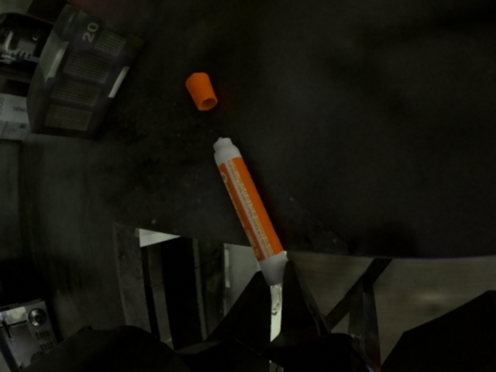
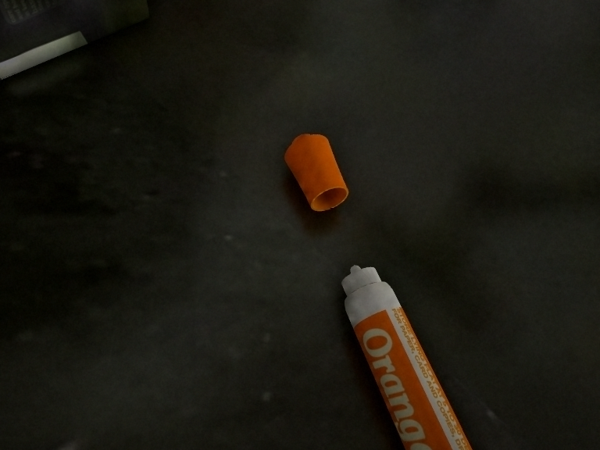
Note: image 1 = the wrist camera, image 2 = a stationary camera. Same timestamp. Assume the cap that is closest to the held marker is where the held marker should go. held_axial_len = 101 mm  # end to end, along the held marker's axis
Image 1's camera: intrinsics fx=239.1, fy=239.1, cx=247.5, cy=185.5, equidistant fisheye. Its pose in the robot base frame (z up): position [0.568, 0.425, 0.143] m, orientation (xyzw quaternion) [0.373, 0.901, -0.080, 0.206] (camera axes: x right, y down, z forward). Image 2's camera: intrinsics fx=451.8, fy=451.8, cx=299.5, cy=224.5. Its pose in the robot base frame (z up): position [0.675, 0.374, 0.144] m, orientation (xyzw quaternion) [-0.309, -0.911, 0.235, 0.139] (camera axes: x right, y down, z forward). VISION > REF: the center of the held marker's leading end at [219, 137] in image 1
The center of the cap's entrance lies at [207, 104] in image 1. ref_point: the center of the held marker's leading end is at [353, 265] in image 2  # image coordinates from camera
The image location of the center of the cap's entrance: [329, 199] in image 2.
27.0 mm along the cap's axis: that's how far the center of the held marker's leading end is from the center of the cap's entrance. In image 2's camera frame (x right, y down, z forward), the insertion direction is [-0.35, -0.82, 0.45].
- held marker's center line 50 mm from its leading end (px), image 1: [249, 206]
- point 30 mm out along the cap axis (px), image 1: [223, 139]
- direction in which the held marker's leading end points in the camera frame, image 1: [-0.40, -0.90, 0.19]
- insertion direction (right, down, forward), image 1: [-0.40, -0.90, 0.18]
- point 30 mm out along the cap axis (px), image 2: [363, 270]
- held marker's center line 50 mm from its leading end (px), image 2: [422, 415]
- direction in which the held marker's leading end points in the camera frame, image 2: [-0.35, -0.82, 0.46]
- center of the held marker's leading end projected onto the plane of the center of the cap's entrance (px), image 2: [323, 202]
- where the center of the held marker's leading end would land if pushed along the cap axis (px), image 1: [206, 106]

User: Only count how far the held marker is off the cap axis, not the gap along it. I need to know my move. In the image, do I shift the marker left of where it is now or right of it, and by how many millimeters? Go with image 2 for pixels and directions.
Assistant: Right of it, 2.5 mm

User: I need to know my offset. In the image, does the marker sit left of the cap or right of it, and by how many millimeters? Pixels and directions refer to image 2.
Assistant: Left of it, 2.5 mm
